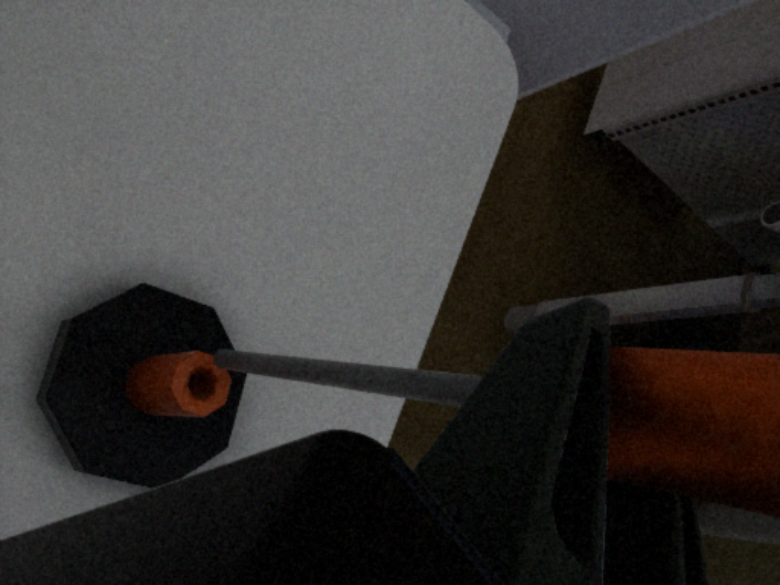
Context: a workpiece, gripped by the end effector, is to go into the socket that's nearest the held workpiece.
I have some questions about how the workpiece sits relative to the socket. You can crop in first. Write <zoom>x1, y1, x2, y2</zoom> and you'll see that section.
<zoom>150, 300, 310, 460</zoom>
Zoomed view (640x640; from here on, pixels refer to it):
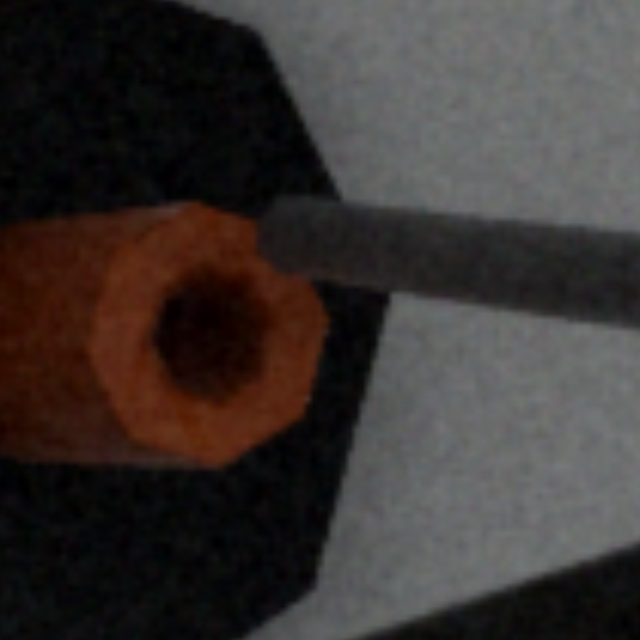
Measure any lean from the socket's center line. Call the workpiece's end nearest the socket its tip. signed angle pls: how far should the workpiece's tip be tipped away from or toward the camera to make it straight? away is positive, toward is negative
-6°
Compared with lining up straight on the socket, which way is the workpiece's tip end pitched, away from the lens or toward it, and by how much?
Away from the lens, 6°
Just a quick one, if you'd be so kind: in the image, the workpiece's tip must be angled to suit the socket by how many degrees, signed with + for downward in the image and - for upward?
+5°
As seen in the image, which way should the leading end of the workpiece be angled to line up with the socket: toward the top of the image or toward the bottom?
bottom
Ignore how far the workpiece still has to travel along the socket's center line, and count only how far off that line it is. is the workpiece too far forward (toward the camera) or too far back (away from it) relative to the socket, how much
too far back, 1.5 mm
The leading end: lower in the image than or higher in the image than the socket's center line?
higher
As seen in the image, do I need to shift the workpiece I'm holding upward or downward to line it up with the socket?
downward
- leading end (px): x=284, y=234
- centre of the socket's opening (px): x=210, y=334
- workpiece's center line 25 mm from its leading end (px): x=403, y=250
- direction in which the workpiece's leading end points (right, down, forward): [-0.51, 0.02, 0.86]
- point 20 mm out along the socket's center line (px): x=318, y=329
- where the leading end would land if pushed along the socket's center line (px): x=222, y=240
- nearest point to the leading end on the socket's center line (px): x=272, y=331
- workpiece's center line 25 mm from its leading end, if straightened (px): x=432, y=219
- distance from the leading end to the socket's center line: 7.7 mm
